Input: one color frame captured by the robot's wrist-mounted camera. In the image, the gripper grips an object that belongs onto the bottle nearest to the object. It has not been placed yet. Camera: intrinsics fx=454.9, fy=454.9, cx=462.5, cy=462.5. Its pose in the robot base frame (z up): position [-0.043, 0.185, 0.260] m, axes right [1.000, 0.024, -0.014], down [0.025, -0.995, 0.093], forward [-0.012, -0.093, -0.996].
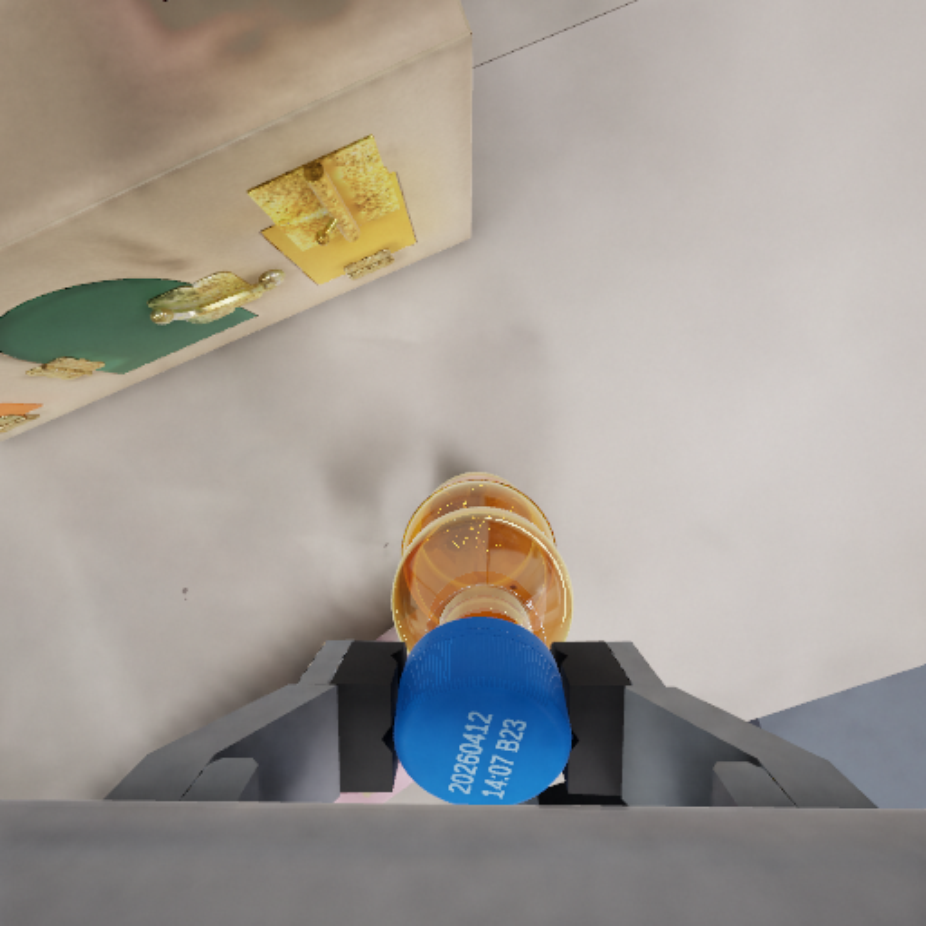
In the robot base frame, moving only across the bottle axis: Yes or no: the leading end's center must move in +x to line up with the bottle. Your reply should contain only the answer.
Yes
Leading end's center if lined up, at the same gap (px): (491, 737)
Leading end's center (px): (480, 679)
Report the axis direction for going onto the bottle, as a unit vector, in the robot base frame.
[0.00, 0.00, -1.00]
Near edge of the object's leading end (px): (476, 614)
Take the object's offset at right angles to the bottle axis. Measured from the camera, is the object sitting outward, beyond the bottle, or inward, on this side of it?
Inward
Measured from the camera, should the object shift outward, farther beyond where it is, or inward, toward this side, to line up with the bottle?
Outward
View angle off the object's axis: 44°
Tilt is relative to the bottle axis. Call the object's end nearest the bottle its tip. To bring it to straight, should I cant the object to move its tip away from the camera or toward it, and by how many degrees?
Tip away from the camera, 14°
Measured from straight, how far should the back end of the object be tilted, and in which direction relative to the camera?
14°, toward the camera
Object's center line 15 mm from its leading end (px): (481, 756)
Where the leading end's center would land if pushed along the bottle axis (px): (477, 607)
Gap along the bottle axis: 32.0 mm
